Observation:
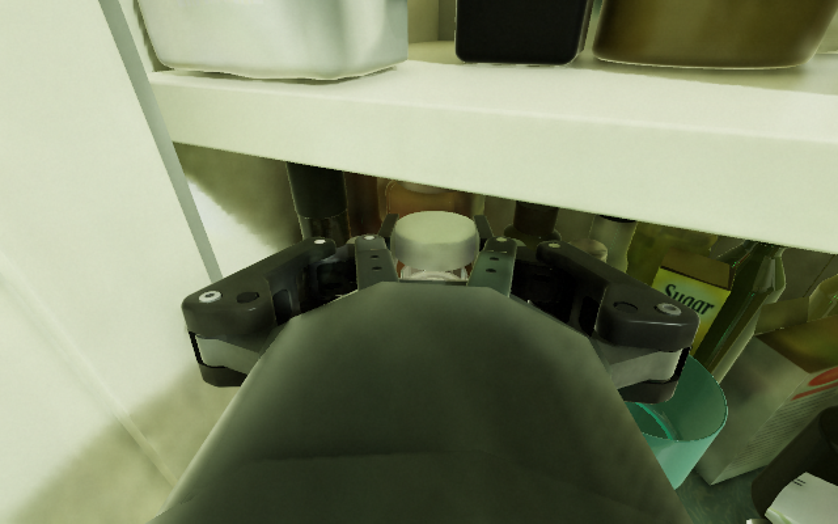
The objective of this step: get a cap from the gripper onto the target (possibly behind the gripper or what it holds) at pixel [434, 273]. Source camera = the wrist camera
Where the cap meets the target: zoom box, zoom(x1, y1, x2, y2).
zoom(380, 220, 520, 360)
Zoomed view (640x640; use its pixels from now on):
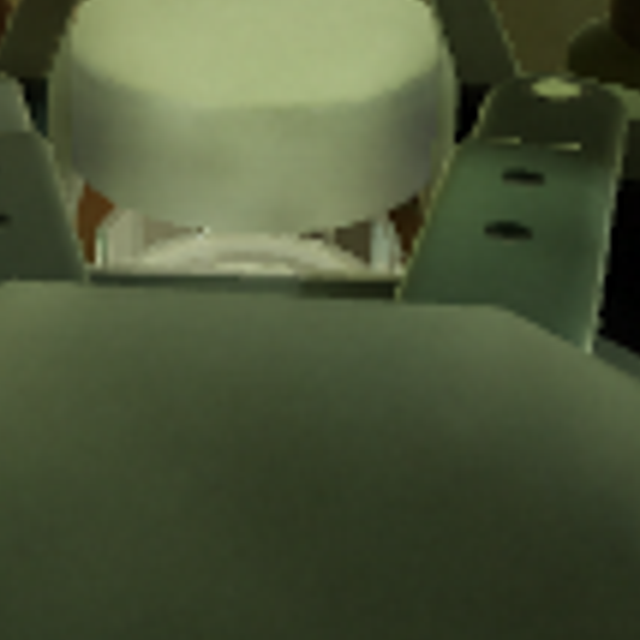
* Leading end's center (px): (253, 141)

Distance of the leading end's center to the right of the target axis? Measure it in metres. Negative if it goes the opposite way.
+0.0002
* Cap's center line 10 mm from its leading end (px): (255, 57)
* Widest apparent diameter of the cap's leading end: 373 px
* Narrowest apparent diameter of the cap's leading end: 171 px

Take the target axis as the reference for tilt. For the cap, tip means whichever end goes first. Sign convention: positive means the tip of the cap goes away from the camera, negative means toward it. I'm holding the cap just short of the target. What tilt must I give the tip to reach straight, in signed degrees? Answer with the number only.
5

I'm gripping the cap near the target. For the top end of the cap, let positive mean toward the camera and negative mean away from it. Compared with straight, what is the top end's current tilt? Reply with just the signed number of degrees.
-5
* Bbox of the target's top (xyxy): [97, 161, 400, 336]
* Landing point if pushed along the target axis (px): (250, 243)
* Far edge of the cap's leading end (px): (254, 64)
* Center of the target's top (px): (248, 242)
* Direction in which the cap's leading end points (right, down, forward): [0.00, 0.88, 0.48]
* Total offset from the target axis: 0.0003 m
